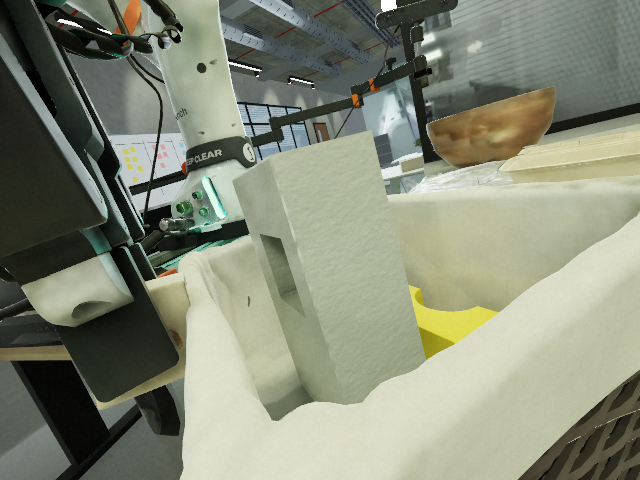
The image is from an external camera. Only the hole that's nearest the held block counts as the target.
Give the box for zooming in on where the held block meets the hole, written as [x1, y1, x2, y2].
[70, 150, 320, 400]
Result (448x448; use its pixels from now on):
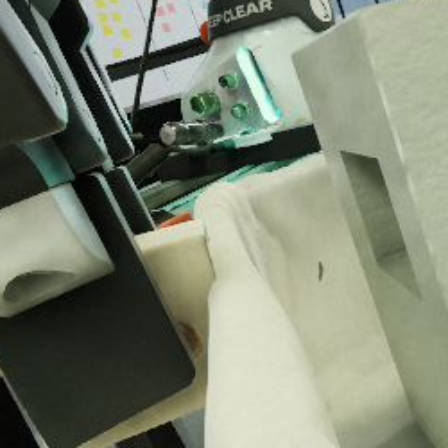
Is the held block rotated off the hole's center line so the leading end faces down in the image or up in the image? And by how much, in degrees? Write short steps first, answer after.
Leading end at (223, 294)
10 mm back along its center line: (168, 312)
If it were straight, that would be at (170, 316)
The difference has a component of 4.4 px up in the image
At about 5.18 px/mm, that's 4.4 / 5.18 = 0.8 mm
Its tail end leans asin(0.8 / 10) = 5° that way, so its leading end points down in the image
=> down, 5°
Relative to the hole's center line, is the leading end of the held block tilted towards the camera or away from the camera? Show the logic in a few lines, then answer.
If it were straight, the held block would be seen about 93° from end-on
It's seen about 91° from end-on
Its tail end leans 93 - 91 = 2° towards the camera, so its leading end points away from the camera
=> away
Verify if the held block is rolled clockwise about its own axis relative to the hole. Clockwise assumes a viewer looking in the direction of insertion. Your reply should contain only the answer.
no
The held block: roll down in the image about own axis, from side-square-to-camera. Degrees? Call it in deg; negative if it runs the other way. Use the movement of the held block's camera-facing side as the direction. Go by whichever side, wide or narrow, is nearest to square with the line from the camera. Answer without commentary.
13
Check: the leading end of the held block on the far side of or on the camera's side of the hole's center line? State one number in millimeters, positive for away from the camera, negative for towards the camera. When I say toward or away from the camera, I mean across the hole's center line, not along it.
-1.3
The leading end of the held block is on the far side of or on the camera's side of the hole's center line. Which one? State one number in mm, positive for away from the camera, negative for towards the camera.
-1.3
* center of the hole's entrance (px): (377, 219)
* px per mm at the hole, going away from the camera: 1.0
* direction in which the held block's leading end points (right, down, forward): [0.88, -0.25, 0.40]
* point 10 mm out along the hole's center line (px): (336, 236)
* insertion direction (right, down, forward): [0.87, -0.33, 0.37]
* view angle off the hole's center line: 77°
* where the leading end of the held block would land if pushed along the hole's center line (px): (382, 228)
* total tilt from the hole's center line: 5°
